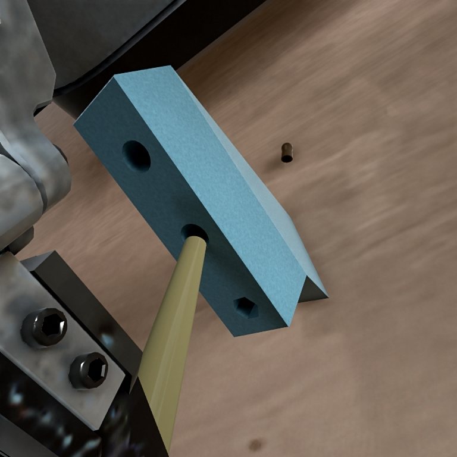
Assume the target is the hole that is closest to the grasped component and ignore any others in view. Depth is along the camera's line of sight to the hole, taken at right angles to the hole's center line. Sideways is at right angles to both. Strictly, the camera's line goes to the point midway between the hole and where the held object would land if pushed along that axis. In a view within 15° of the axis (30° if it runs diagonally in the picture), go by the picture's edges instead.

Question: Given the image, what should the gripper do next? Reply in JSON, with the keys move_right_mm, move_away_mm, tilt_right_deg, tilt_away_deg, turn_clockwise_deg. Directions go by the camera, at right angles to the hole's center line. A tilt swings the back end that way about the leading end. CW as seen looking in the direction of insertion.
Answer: {"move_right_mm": -1.9, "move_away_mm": -0.5, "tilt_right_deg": -19, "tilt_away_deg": 0, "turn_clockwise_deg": 0}
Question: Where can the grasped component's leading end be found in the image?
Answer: (195, 243)
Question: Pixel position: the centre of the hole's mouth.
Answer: (194, 237)
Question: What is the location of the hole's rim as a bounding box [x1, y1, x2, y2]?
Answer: [180, 223, 209, 251]
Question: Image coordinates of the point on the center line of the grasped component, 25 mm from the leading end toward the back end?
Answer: (181, 295)
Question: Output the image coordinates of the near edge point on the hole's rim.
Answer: (202, 228)
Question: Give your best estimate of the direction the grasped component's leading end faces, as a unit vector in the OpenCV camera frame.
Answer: [0.12, -0.68, 0.72]
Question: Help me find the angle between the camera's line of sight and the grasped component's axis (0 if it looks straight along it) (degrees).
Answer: 47.7 degrees
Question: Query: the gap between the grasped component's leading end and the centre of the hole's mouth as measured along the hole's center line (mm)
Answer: 1.6 mm
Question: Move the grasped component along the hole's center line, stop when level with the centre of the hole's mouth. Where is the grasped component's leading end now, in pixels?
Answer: (197, 241)
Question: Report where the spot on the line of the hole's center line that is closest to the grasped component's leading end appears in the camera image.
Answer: (192, 239)
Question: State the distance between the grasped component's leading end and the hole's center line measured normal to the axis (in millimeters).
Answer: 1.9 mm
